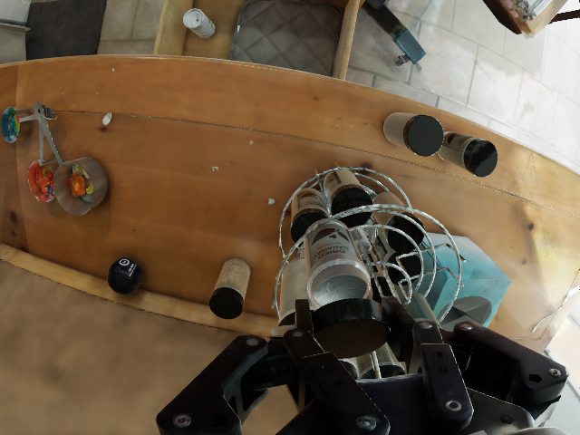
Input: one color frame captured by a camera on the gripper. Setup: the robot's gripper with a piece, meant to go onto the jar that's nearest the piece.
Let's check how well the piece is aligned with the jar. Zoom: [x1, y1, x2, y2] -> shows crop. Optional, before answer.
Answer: [270, 230, 430, 390]
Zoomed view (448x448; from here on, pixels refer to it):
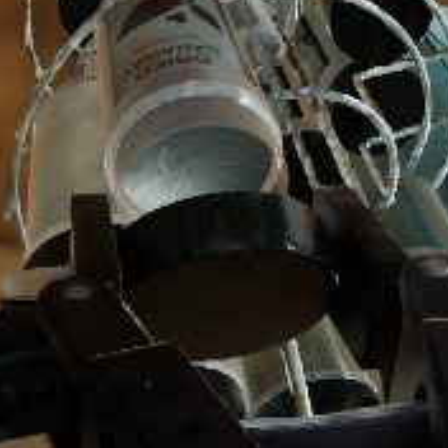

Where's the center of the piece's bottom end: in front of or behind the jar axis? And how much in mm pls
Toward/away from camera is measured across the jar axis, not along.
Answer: 7.2 mm in front

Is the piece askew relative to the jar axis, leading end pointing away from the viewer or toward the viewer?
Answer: toward

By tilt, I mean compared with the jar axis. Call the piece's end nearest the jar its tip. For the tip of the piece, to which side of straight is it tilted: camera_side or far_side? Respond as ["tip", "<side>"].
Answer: ["tip", "camera_side"]

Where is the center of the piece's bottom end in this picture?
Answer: (216, 257)

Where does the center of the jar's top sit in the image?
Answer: (203, 195)

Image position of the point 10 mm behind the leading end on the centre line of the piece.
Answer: (222, 301)

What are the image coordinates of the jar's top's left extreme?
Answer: (117, 215)

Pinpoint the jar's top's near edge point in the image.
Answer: (186, 124)

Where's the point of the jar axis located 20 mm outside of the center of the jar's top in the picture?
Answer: (216, 252)

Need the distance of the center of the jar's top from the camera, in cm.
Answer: 19.4 cm

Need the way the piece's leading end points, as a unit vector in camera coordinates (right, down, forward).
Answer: [-0.01, -0.61, 0.79]

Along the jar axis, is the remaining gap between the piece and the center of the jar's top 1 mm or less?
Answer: no

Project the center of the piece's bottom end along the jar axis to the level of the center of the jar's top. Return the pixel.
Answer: (196, 171)
